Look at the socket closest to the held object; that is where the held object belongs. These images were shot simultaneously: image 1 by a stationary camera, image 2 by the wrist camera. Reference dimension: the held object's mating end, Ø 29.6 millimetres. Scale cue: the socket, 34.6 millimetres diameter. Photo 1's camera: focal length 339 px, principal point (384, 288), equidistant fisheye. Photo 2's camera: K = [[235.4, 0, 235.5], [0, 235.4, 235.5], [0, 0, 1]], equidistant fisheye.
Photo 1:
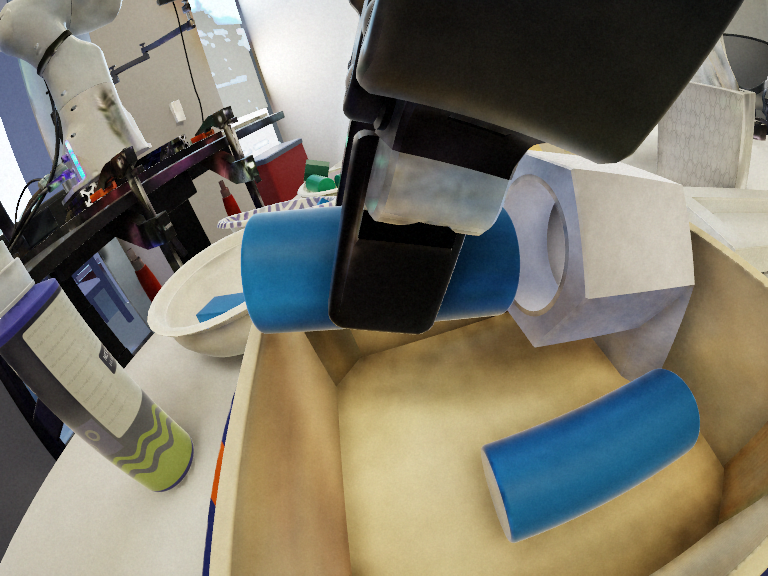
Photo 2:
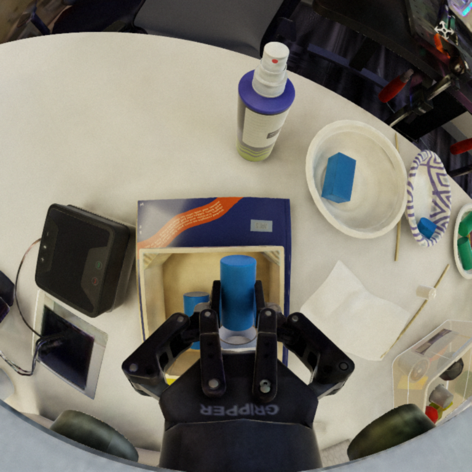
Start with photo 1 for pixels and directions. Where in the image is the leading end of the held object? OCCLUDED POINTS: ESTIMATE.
(495, 258)
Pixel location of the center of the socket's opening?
(527, 245)
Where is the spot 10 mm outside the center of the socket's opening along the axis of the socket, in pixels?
(493, 246)
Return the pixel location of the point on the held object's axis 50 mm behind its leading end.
(298, 271)
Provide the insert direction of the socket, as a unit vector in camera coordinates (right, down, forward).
[0.99, -0.07, 0.10]
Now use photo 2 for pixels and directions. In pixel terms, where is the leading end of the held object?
(237, 322)
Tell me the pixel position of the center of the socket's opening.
(237, 332)
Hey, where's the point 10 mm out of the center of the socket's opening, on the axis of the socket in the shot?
(237, 323)
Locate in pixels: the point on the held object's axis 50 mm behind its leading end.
(238, 271)
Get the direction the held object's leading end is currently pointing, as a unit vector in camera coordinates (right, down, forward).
[-0.01, 0.97, 0.22]
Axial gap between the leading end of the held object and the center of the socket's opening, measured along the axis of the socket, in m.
0.009 m
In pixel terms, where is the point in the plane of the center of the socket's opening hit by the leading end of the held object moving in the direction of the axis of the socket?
(237, 329)
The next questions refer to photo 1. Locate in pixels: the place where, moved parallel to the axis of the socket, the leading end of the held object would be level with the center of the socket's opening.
(524, 256)
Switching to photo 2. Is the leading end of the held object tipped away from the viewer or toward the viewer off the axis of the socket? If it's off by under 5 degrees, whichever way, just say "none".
none
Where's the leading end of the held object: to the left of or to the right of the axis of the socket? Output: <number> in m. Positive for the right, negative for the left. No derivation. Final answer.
0.000
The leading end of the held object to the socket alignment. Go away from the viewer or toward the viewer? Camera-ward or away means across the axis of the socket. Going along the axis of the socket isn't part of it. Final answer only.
Toward
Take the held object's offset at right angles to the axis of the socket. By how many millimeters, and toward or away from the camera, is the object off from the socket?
4 mm away from the camera.
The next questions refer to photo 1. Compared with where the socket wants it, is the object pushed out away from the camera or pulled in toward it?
Pushed out
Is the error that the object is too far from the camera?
Yes
